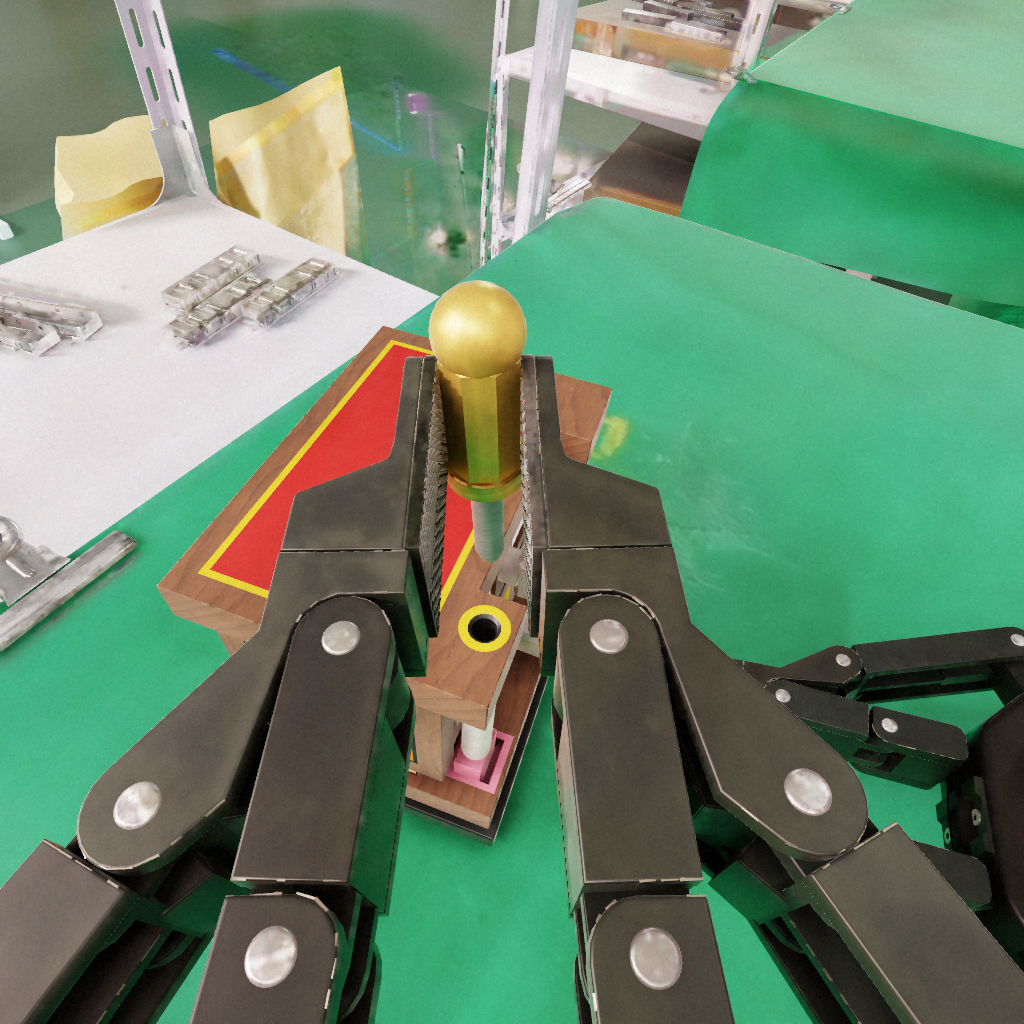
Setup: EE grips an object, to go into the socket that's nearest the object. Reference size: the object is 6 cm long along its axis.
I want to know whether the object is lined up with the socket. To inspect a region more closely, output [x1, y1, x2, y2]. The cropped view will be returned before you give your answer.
[360, 410, 670, 720]
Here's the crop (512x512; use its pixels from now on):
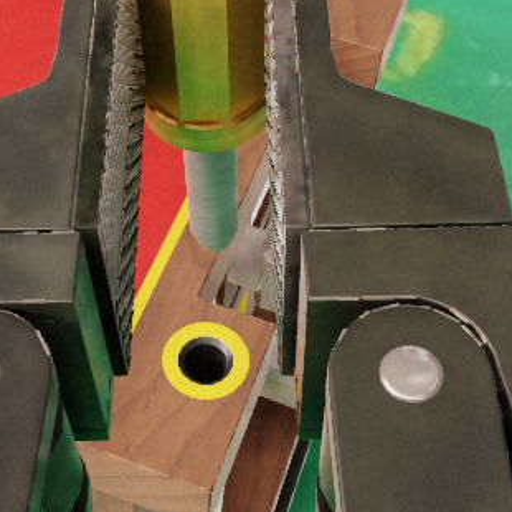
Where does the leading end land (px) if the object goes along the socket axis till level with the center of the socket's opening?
[204, 369]
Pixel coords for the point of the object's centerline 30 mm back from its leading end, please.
[205, 64]
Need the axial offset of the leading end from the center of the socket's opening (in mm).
33 mm
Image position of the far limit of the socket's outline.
[207, 338]
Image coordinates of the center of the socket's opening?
[205, 359]
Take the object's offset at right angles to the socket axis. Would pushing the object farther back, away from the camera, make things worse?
No
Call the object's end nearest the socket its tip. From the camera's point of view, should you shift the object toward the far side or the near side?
The far side
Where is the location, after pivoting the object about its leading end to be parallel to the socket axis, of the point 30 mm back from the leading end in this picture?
[229, 66]
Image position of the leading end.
[215, 239]
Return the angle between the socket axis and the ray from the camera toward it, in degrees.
30 degrees
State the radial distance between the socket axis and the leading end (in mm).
2 mm
